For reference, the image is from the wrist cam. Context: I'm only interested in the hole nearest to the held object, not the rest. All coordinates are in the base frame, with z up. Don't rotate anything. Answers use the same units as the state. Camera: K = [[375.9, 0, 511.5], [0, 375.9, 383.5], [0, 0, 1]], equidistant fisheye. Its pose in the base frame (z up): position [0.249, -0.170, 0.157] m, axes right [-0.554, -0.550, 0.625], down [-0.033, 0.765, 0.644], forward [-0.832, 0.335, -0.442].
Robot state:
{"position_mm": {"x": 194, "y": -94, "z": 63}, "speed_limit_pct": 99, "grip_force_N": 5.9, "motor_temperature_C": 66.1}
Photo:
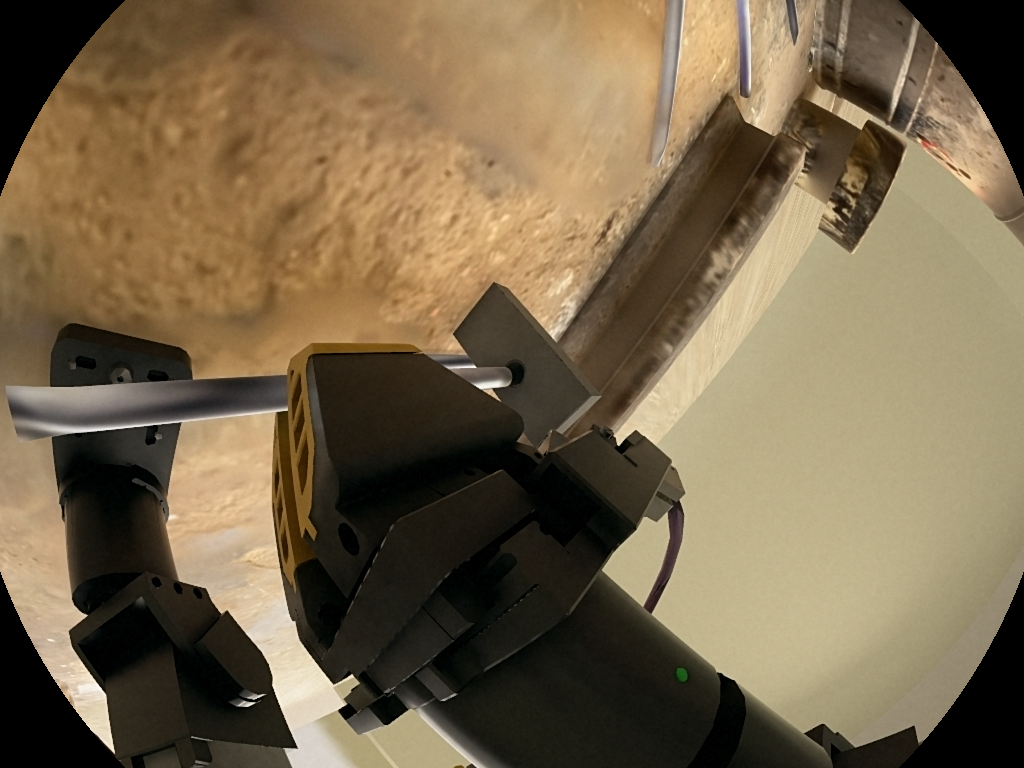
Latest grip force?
5.9 N
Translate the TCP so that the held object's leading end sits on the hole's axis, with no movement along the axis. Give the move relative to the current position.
{"x": 0, "y": -2, "z": -1}
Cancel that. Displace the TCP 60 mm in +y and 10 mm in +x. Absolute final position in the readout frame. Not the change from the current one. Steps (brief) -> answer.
Now at {"x": 194, "y": -94, "z": 63}
Move by {"x": 10, "y": 60, "z": 0}
x: 194 + 10 = 204
y: -94 + 60 = -34
z: 63 + 0 = 63
Final answer: {"x": 204, "y": -34, "z": 63}
